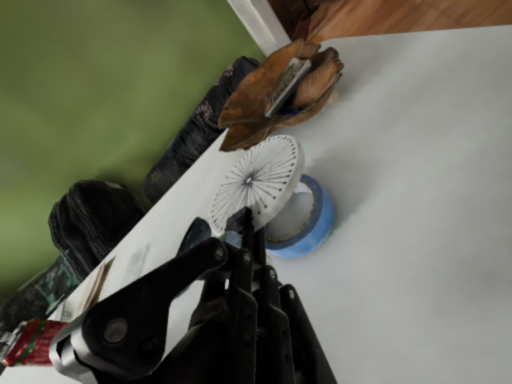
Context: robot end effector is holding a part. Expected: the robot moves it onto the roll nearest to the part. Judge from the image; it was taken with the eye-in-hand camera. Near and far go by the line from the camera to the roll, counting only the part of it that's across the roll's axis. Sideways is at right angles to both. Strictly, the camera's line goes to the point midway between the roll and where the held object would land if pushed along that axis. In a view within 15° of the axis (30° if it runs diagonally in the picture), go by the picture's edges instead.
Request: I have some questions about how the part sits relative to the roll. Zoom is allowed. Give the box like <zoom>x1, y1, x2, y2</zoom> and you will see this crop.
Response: <zoom>140, 100, 380, 340</zoom>
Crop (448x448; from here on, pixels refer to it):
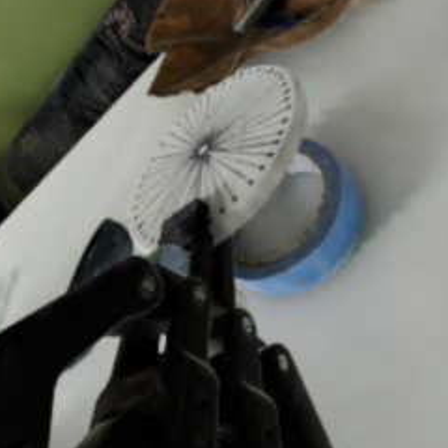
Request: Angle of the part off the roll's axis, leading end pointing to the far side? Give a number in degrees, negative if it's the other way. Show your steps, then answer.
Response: Leading end at (213, 160)
10 mm back along its center line: (199, 147)
If it were straight, that would be at (199, 148)
The difference has a component of 1.3 px to the far side
At about 1.16 px/mm, that's 1.3 / 1.16 = 1.1 mm
Its rear end leans asin(1.1 / 10) = 6° that way, so its leading end points to the near side
So: -6
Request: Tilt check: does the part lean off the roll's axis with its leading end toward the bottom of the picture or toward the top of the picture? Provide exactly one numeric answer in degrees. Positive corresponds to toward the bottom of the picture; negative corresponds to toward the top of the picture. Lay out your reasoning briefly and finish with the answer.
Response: Leading end at (213, 160)
10 mm back along its center line: (199, 147)
If it were straight, that would be at (199, 148)
The difference has a component of 0.3 px toward the top of the picture
At about 2.2 px/mm, that's 0.3 / 2.2 = 0.1 mm
Its rear end leans asin(0.1 / 10) = 1° that way, so its leading end points toward the bottom of the picture
So: 1
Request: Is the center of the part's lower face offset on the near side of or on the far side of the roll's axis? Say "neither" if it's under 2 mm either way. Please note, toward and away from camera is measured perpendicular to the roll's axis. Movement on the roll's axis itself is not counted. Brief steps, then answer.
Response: Leading end at (213, 160), roll at (265, 202)
Gap along the axis ≈ 60.6 mm
Pushed straight on, it lands at (282, 216)
Its miss has a component of 21.6 px to the near side
Scale that way ≈ 1.26 px/mm
Offset = 21.6 / 1.26 = 17.1 mm
So: Near side
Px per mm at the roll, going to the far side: 1.2
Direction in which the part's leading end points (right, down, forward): [0.67, 0.56, 0.49]
